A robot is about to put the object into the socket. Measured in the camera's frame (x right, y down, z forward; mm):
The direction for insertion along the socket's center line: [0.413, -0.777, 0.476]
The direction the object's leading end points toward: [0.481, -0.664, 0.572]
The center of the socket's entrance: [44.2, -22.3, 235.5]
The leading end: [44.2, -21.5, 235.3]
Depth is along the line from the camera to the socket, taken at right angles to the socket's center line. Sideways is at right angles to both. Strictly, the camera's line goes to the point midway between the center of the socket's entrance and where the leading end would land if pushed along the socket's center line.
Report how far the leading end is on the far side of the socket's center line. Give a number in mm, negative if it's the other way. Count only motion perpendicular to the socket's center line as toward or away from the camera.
0.2
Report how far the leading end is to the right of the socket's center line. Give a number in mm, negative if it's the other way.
0.3
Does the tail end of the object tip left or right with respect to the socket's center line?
Left
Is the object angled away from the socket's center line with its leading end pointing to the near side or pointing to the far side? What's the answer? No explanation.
Far side
